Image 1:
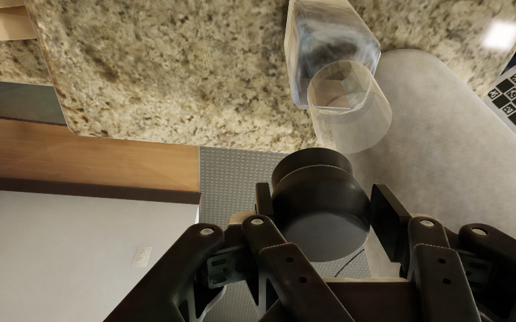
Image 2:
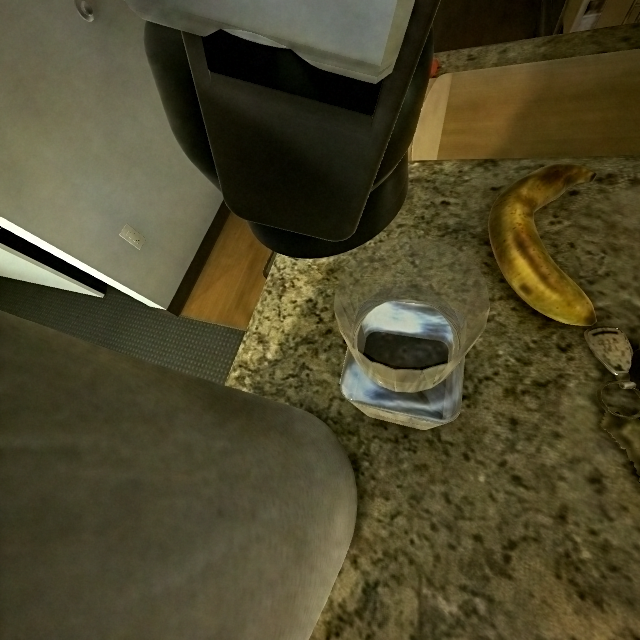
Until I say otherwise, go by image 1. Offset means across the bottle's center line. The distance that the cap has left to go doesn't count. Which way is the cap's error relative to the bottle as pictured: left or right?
Left
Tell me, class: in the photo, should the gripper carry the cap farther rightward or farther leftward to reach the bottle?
It should carry it farther rightward.
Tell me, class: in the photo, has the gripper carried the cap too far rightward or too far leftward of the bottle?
It has carried it too far leftward.
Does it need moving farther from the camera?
No.
